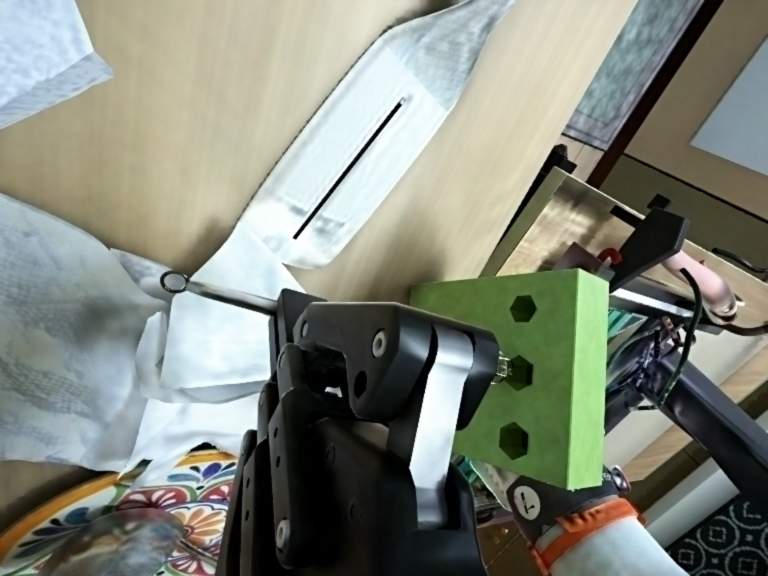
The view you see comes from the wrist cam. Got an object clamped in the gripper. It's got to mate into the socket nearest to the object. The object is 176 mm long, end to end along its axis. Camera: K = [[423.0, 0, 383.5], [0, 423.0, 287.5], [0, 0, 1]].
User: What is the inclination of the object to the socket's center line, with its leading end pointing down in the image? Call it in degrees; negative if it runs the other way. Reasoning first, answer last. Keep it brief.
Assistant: Leading end at [509, 370]
50 mm back along its center line: [436, 351]
If it were straight, that would be at [447, 360]
The difference has a component of 7.8 px up in the image
At about 2.08 px/mm, that's 7.8 / 2.08 = 3.8 mm
Its rear end leans asin(3.8 / 50) = 4° that way, so its leading end points down in the image
Final answer: 4
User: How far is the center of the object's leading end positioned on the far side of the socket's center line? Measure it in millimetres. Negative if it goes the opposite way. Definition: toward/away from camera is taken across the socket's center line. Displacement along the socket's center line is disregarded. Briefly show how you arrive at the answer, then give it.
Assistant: Leading end at [509, 370], socket at [518, 372]
Gap along the axis ≈ 2.6 mm
Pushed straight in, it lands at [512, 371]
Its miss has a component of 5.6 px away from the camera
Scale that way ≈ 1.6 px/mm
Offset = 5.6 / 1.6 = 3.5 mm
Final answer: 3.5
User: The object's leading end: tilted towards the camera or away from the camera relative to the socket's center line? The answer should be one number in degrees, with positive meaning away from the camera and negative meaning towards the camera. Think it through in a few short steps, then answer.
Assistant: If it were straight, the object would be seen about 35° from end-on
It's seen about 46° from end-on
Its rear end leans 46 - 35 = 11° away from the camera, so its leading end points towards the camera
Final answer: -11
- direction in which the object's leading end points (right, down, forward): [0.86, 0.28, 0.43]
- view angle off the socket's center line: 34°
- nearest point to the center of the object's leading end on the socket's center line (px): [515, 372]
